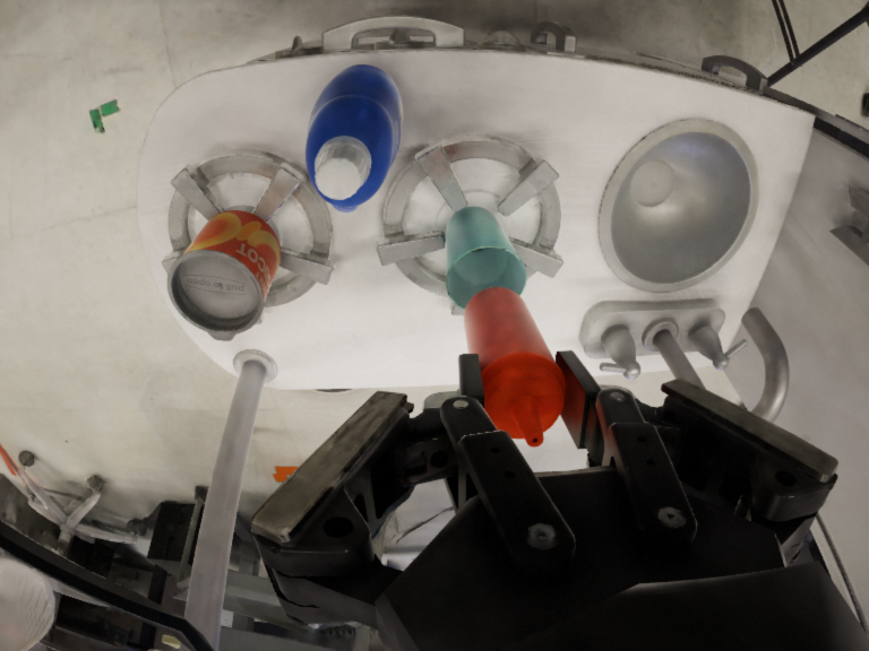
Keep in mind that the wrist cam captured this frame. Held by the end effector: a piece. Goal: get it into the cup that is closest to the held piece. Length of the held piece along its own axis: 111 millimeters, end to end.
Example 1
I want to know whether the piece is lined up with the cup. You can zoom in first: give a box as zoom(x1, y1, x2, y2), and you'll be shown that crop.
zoom(320, 140, 750, 570)
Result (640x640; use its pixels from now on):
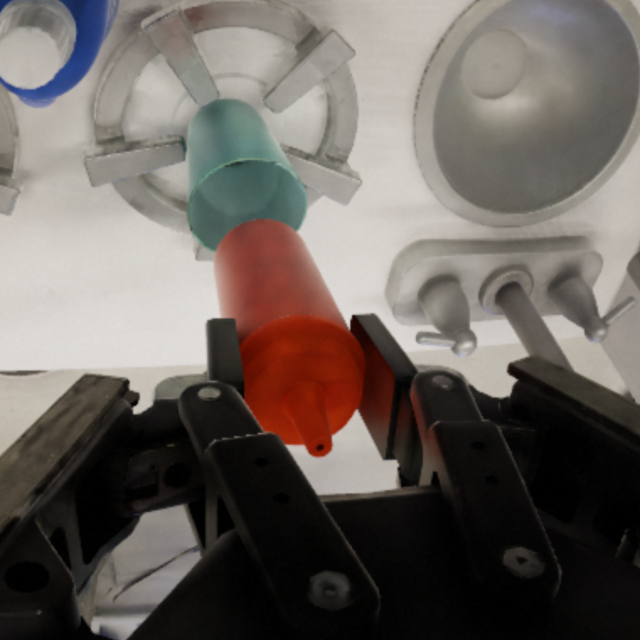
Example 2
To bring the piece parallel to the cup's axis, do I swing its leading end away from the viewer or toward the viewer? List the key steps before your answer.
Leading end at (261, 264)
50 mm back along its center line: (280, 323)
If it were straight, that would be at (288, 366)
The difference has a component of 36.5 px toward the viewer
At about 2.27 px/mm, that's 36.5 / 2.27 = 16.1 mm
Its tail end leans asin(16.1 / 50) = 19° that way, so its leading end points away from the viewer
Answer: toward
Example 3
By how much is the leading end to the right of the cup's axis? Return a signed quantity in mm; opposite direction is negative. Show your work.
Leading end at (261, 264), cup at (247, 210)
Gap along the axis ≈ 34.4 mm
Pushed straight in, it lands at (246, 210)
Its miss has a component of 1.2 px to the left
Scale that way ≈ 2.49 px/mm
Offset = 1.2 / 2.49 = 0.5 mm
Answer: -0.5
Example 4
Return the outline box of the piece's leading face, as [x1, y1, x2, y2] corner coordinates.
[213, 218, 308, 308]
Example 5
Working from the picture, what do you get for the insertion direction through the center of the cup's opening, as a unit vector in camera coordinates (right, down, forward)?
[-0.06, -0.64, 0.77]
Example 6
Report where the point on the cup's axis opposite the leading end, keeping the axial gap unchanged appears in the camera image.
(262, 263)
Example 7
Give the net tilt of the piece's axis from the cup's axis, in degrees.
19
